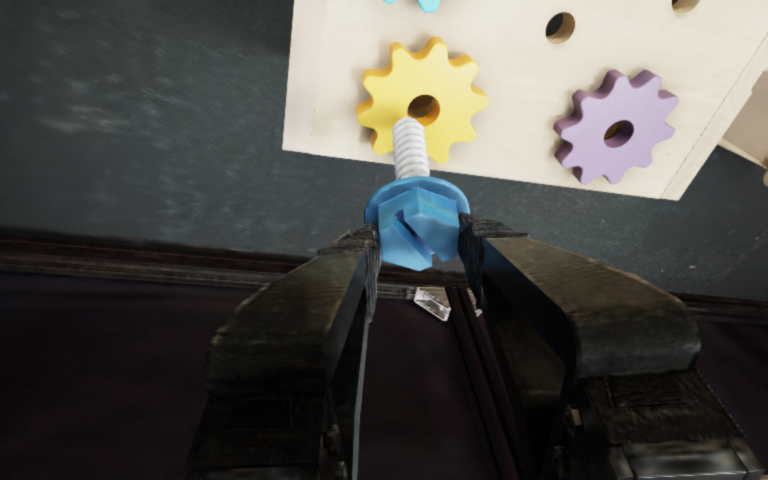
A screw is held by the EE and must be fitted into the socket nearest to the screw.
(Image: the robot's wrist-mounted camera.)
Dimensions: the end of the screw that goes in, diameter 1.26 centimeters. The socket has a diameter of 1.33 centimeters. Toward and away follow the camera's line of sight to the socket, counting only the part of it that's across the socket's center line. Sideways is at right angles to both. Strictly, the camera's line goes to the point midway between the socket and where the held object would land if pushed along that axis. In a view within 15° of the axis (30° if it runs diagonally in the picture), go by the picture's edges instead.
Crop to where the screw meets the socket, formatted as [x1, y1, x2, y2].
[340, 50, 480, 190]
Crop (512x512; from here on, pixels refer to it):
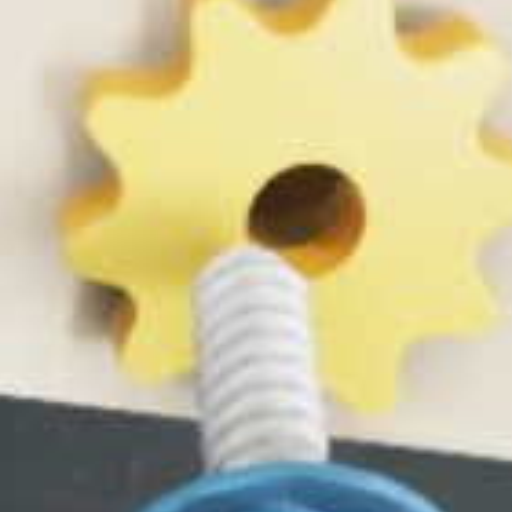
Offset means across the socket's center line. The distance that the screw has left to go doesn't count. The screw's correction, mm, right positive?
9.0 mm
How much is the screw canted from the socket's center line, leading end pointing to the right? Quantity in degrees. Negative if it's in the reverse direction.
+9
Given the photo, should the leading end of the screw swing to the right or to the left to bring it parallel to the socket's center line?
Left
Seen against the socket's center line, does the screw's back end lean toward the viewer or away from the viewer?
Away
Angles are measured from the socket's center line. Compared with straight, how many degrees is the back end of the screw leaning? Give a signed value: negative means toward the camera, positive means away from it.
+9°
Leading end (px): (242, 287)
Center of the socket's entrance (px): (306, 223)
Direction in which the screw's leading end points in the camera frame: [-0.03, -0.76, 0.65]
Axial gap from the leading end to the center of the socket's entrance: 9.6 mm
